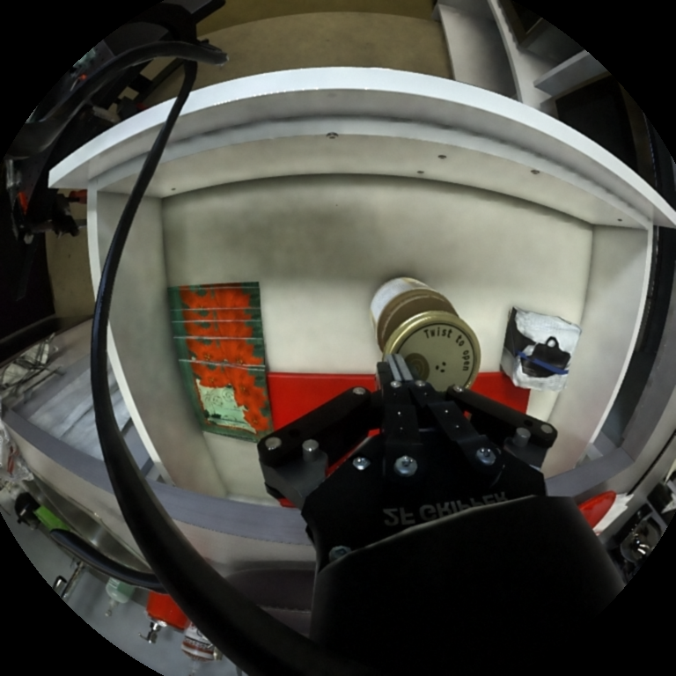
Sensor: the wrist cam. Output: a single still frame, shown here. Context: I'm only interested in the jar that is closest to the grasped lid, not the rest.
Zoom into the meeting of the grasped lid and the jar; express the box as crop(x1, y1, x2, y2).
crop(300, 220, 500, 420)
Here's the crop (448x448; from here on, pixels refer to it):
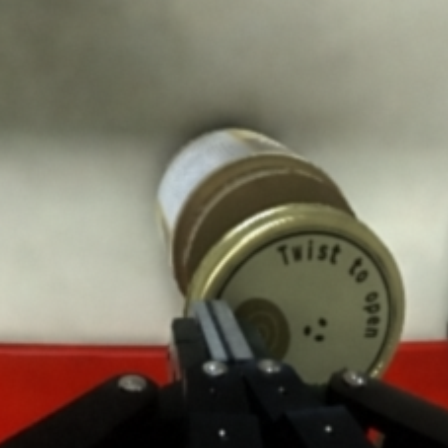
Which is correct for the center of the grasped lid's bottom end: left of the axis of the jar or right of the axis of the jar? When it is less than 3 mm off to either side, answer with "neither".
neither
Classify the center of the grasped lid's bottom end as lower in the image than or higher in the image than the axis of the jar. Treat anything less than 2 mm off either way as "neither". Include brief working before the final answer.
Leading end at (295, 318), jar at (279, 265)
Gap along the axis ≈ 27.4 mm
Pushed straight on, it lands at (272, 284)
Its miss has a component of 18.7 px down in the image
Scale that way ≈ 2.65 px/mm
Offset = 18.7 / 2.65 = 7.1 mm
Final answer: Lower
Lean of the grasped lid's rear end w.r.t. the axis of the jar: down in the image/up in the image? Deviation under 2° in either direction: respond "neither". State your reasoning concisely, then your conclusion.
Leading end at (295, 318)
10 mm back along its center line: (306, 330)
If it were straight, that would be at (305, 333)
The difference has a component of 2.8 px up in the image
At about 3.02 px/mm, that's 2.8 / 3.02 = 0.9 mm
Its rear end leans asin(0.9 / 10) = 5° that way, so its leading end points down in the image
Final answer: Up
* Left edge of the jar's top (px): (187, 265)
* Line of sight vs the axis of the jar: 27°
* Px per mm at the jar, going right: 2.7
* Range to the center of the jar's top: 21.0 cm
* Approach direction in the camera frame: [0.02, -0.36, 0.93]
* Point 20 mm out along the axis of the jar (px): (297, 288)
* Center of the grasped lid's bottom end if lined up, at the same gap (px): (304, 297)
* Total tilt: 5°
